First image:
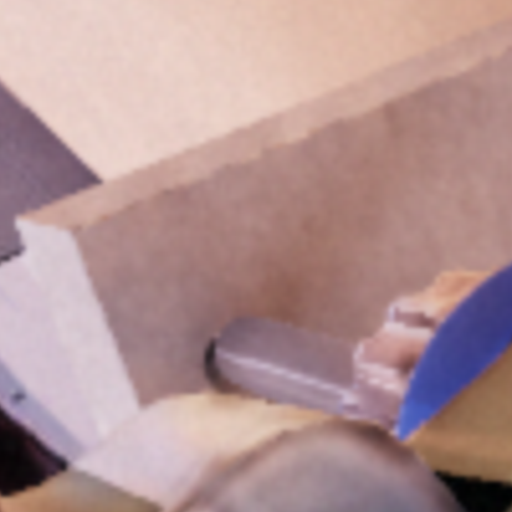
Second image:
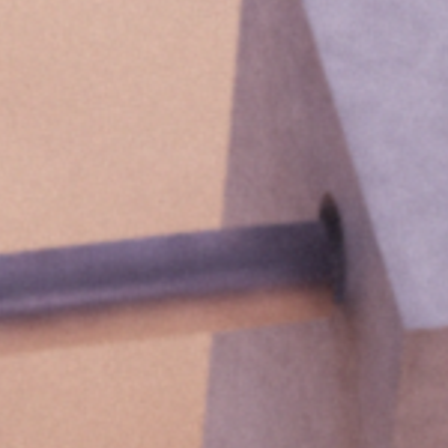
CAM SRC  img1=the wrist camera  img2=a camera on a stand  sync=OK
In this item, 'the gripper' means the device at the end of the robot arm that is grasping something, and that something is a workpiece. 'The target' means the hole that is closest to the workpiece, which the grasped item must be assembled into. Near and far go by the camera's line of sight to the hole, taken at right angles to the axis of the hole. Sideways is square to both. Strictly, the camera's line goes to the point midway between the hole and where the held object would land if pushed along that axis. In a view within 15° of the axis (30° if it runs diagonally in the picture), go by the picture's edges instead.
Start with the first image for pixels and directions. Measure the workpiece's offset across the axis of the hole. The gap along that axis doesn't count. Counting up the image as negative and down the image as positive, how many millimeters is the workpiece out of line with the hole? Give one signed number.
-1.6 mm

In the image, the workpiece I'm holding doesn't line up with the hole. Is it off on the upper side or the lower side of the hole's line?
upper

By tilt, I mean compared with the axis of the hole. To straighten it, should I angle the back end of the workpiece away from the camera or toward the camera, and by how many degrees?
Toward the camera, 5 degrees

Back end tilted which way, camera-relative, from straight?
Away from the camera.
